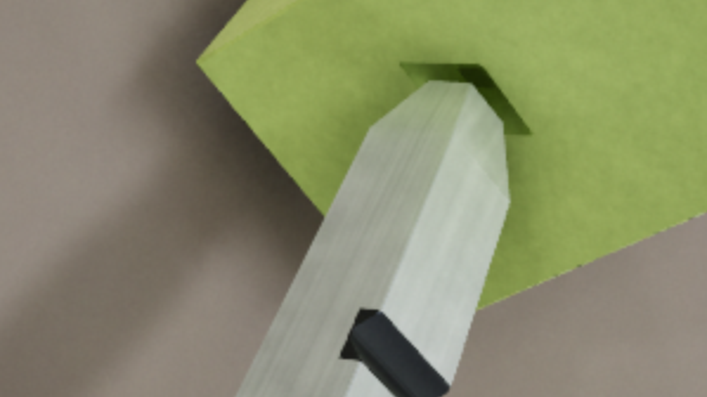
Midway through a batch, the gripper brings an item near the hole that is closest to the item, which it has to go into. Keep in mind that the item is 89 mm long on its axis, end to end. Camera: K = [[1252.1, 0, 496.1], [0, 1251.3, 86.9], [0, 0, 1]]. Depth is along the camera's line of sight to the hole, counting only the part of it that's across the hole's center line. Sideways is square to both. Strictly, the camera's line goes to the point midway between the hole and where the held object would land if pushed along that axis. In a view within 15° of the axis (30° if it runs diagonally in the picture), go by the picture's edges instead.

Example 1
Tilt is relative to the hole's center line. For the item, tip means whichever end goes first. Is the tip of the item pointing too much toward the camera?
Yes
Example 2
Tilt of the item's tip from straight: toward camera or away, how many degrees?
Toward, 5°
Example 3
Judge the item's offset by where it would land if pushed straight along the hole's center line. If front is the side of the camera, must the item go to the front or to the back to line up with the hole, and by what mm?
To the back, 1.7 mm.
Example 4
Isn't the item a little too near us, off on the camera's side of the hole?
Yes
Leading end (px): x=466, y=101
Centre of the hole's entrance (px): x=466, y=99
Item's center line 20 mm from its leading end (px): x=420, y=214
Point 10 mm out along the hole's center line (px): x=446, y=145
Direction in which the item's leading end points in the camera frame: [0.21, -0.56, 0.80]
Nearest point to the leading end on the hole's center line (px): x=460, y=112
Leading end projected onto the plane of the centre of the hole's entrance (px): x=472, y=88
